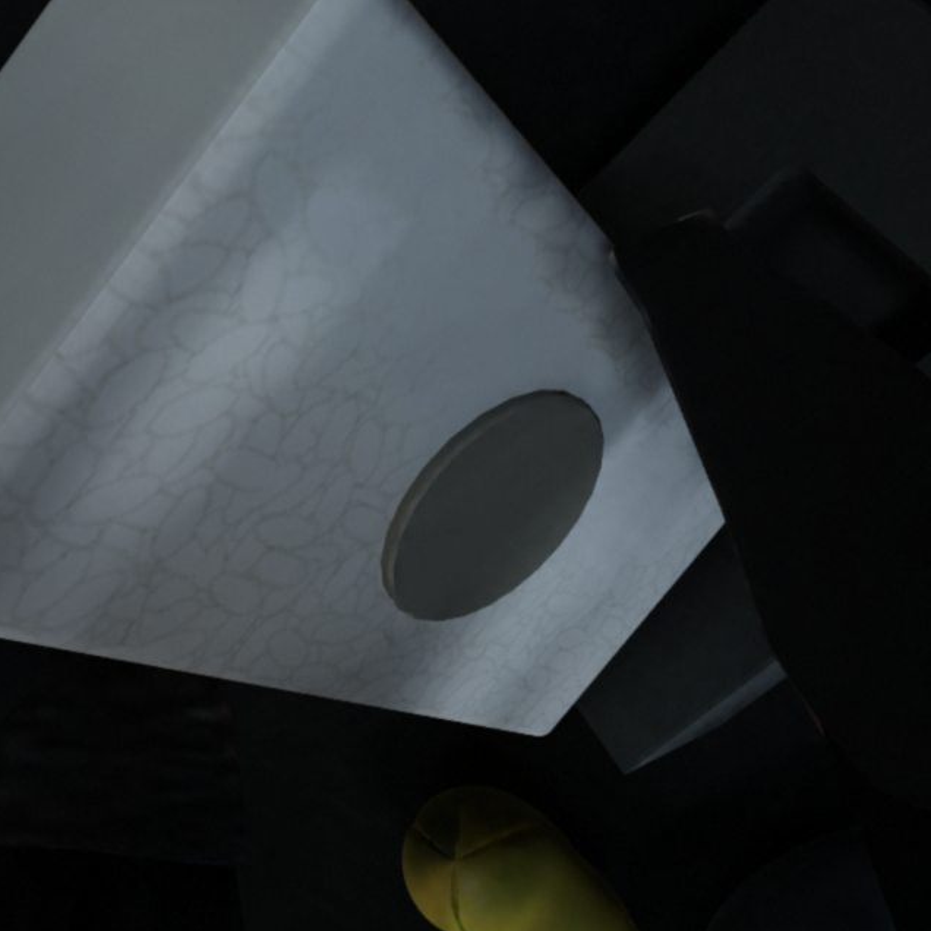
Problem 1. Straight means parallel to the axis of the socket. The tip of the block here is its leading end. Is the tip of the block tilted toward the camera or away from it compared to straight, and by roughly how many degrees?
Toward the camera, 5°
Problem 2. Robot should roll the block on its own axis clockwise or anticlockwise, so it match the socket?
clockwise
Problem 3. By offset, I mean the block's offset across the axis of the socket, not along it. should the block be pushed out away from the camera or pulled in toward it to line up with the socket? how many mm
pulled in toward the camera, 8 mm
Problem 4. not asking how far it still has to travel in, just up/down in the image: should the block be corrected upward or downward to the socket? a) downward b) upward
b
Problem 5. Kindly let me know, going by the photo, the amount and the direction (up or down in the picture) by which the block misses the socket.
Down, 20 mm
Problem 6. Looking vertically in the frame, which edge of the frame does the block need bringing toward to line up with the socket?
The top edge
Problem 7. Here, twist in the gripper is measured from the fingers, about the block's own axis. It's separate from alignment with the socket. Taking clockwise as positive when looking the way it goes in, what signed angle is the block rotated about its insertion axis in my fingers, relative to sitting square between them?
-34°
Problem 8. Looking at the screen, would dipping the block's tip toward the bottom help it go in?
No
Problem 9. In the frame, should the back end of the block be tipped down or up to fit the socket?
down
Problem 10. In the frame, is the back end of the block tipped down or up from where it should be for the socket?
up
